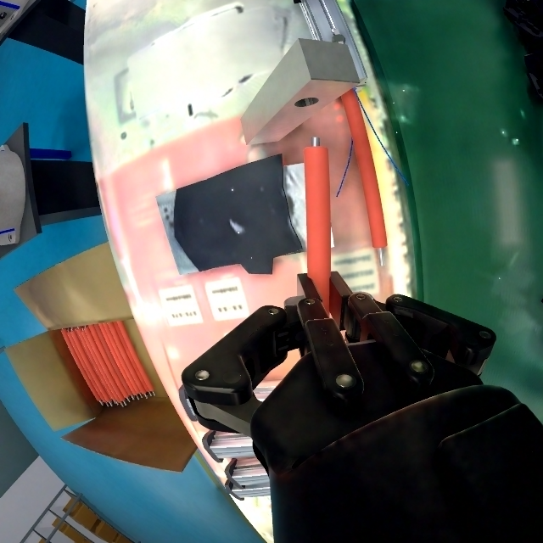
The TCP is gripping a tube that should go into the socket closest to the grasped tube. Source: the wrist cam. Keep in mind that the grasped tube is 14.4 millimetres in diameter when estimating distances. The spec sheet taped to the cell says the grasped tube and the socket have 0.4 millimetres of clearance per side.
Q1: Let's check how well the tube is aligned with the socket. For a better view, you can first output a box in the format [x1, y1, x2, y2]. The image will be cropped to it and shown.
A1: [220, 60, 390, 230]
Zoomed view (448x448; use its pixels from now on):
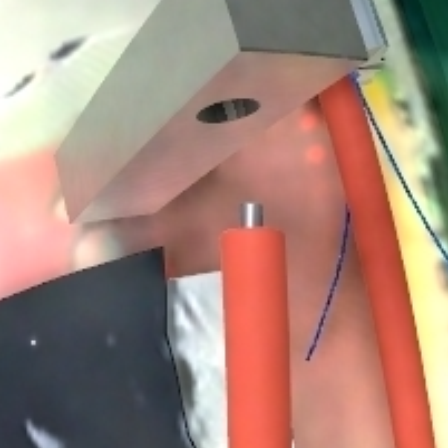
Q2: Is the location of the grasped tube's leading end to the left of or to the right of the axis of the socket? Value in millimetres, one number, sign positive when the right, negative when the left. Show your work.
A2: Leading end at (250, 203), socket at (228, 111)
Gap along the axis ≈ 24.4 mm
Pushed straight in, it lands at (225, 106)
Its miss has a component of 1.1 px to the left
Scale that way ≈ 4.34 px/mm
Offset = 1.1 / 4.34 = 0.3 mm
=> -0.3
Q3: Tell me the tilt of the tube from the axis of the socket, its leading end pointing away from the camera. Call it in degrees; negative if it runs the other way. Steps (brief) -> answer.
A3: If it were straight, the tube would be seen about 78° from end-on
It's seen about 78° from end-on
Its rear end leans 78 - 78 = 0°
=> 0
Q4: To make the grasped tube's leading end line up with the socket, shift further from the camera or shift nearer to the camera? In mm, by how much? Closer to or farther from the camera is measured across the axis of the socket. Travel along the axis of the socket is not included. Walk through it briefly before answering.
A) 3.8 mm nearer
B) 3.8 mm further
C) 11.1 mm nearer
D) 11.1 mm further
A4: Leading end at (250, 203), socket at (228, 111)
Gap along the axis ≈ 24.4 mm
Pushed straight in, it lands at (225, 106)
Its miss has a component of 5.4 px nearer to the camera
Scale that way ≈ 1.43 px/mm
Offset = 5.4 / 1.43 = 3.8 mm
=> B
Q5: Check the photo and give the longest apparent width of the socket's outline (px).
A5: 65
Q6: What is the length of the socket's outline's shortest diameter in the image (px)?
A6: 21
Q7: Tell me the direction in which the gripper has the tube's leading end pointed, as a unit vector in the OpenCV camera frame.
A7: [-0.05, -0.96, -0.28]
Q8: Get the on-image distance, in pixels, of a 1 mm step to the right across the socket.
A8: 4.3
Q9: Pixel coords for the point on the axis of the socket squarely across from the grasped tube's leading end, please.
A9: (252, 207)
